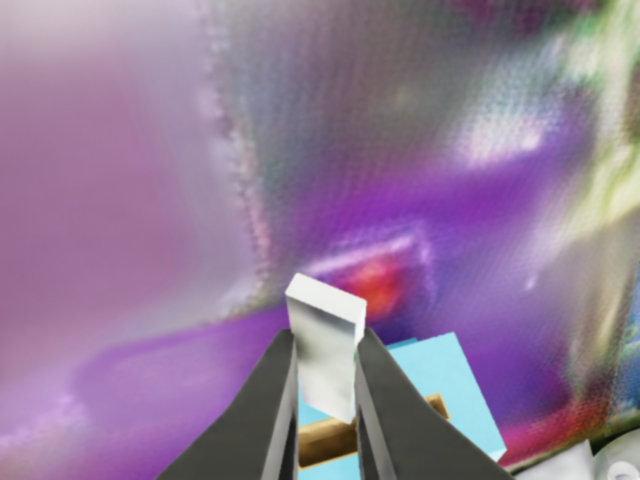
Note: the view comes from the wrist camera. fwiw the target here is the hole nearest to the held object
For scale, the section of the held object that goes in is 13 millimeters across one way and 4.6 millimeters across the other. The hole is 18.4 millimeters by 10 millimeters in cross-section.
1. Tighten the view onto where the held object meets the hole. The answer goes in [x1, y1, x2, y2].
[220, 280, 420, 480]
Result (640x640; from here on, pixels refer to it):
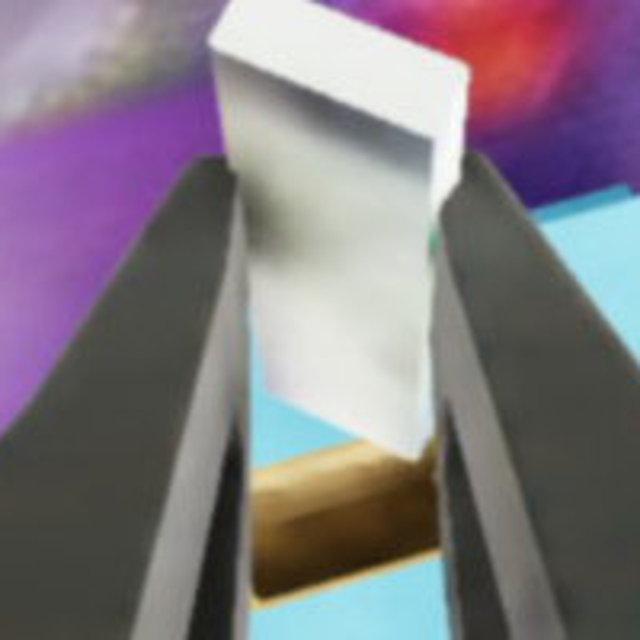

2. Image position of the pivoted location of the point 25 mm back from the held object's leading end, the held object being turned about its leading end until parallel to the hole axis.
(340, 269)

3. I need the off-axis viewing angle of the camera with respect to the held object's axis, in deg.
18

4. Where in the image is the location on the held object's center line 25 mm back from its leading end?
(346, 275)

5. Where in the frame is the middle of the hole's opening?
(348, 511)

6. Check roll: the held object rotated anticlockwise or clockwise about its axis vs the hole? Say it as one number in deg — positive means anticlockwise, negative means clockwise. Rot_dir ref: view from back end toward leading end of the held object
-41

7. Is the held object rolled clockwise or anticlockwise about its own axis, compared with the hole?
Clockwise

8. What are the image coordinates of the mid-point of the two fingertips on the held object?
(336, 223)

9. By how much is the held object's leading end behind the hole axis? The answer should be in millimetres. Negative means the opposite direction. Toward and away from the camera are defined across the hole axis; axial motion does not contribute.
3.3

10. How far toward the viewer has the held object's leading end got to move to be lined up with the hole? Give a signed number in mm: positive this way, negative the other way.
3.3

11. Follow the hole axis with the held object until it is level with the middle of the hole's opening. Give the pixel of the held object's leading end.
(355, 470)

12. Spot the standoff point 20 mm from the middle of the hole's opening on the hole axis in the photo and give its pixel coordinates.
(341, 433)

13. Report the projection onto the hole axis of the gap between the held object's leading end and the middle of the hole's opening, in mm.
17.7

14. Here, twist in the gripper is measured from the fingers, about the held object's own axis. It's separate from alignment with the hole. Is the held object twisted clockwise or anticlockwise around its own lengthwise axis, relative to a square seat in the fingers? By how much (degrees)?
27 degrees clockwise

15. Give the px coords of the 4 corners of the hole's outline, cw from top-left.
(225, 484), (436, 423), (473, 539), (255, 604)

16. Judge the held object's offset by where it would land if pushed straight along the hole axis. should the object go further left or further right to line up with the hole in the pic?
further left

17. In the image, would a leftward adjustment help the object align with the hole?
Yes

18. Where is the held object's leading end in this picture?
(350, 399)

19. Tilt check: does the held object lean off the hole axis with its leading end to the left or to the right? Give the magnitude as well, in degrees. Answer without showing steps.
1 degree left

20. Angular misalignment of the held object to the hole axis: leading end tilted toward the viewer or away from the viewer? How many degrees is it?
1 degree away
